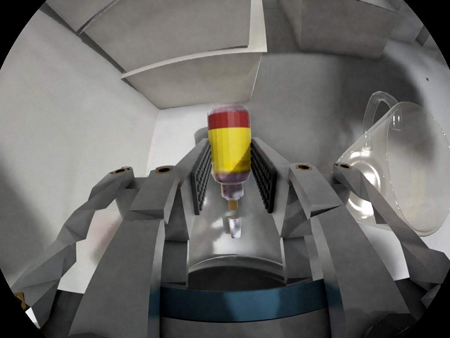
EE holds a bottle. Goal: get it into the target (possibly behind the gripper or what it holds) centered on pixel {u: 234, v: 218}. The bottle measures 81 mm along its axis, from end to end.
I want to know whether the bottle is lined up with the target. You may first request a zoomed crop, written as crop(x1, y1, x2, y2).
crop(180, 160, 280, 260)
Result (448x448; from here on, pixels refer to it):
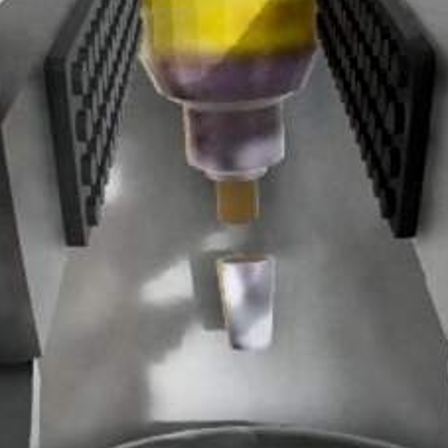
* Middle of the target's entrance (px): (245, 259)
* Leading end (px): (238, 216)
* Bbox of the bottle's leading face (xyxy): [218, 209, 258, 224]
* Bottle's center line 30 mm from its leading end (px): (230, 56)
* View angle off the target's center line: 81°
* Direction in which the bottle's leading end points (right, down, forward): [0.05, 0.99, 0.15]
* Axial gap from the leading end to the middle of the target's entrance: 8 mm
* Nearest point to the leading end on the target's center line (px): (243, 218)
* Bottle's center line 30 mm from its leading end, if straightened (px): (228, 55)
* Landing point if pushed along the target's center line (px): (240, 257)
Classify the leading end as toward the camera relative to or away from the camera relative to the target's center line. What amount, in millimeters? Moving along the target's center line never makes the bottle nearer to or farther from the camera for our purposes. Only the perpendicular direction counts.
Hard to tell from this view: probably between 3 mm toward and 7 mm away. A closer look or another angle would help.
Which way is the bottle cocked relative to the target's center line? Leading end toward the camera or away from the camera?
Away
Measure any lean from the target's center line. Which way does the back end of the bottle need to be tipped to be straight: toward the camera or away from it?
The back end needs to be tipped away from the camera.
